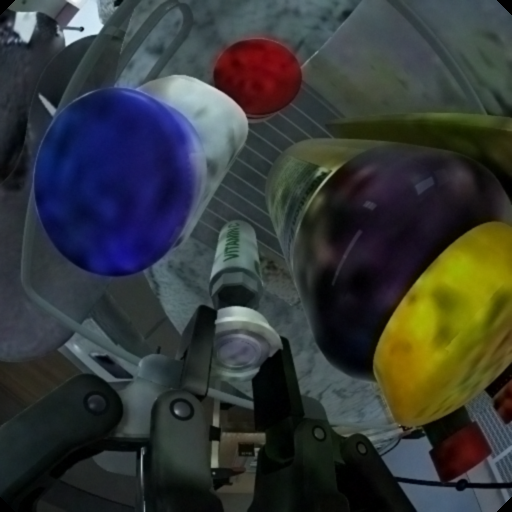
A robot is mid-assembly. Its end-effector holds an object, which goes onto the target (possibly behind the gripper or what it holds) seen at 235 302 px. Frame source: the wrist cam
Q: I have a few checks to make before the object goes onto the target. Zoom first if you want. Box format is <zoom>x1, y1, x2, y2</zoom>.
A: <zoom>160, 240, 300, 380</zoom>
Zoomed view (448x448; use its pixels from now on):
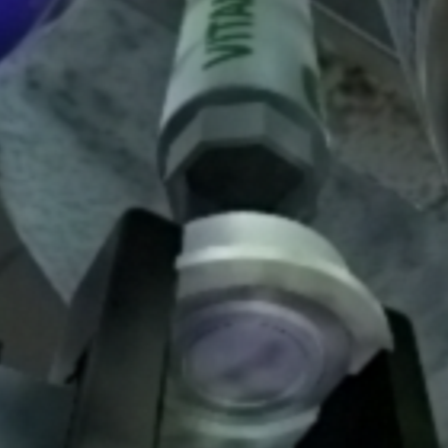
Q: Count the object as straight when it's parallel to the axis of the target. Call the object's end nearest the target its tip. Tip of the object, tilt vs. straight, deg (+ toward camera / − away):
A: -4°
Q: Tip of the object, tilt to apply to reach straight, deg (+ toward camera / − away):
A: 4°
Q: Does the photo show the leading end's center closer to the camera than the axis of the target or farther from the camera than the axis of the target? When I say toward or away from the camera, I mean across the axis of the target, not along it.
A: Farther
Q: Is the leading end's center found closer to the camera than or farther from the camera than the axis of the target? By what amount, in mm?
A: 1.5 mm farther
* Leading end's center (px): [242, 298]
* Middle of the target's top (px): [242, 199]
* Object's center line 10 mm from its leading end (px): [245, 352]
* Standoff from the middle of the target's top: 19.2 mm
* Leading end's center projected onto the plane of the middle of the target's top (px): [244, 207]
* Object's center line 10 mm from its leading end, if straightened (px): [242, 355]
